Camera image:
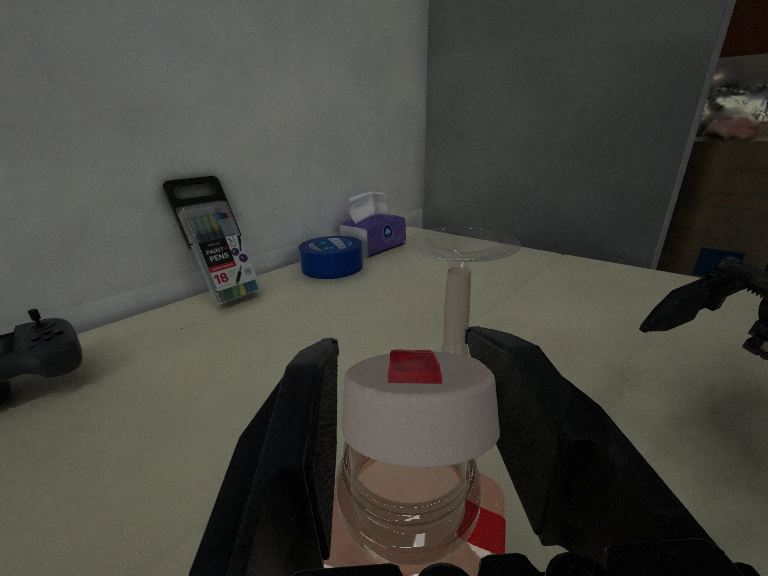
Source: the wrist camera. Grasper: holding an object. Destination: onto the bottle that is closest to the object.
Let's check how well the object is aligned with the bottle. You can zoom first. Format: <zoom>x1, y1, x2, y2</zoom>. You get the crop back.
<zoom>270, 276, 570, 576</zoom>
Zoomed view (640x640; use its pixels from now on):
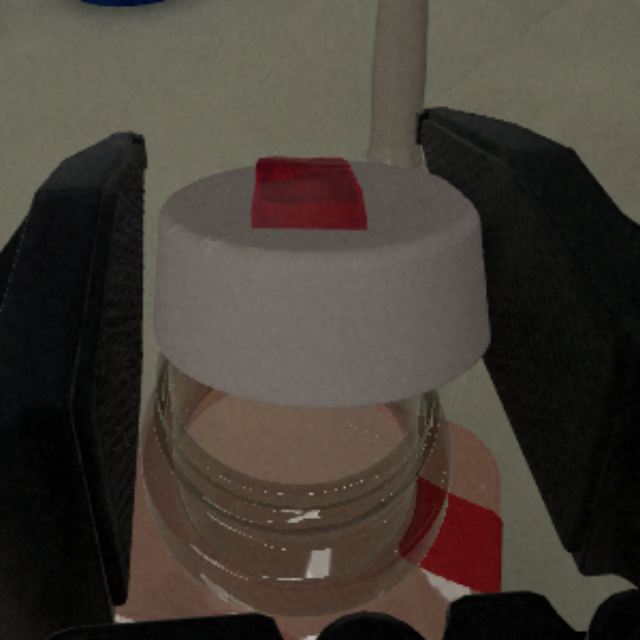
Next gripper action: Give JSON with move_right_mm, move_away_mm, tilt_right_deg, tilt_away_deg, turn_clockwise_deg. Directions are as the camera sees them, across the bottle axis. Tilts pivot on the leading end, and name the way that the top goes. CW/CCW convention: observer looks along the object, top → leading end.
{"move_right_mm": -3.2, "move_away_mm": 0.5, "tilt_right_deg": 2, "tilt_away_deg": -20, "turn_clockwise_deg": 0}
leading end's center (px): [319, 314]
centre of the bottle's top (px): [293, 361]
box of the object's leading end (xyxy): [154, 253, 492, 410]
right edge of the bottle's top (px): [435, 366]
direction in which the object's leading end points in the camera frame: [0.04, 1.00, 0.07]
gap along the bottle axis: 8.4 mm
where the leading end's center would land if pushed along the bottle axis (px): [319, 365]
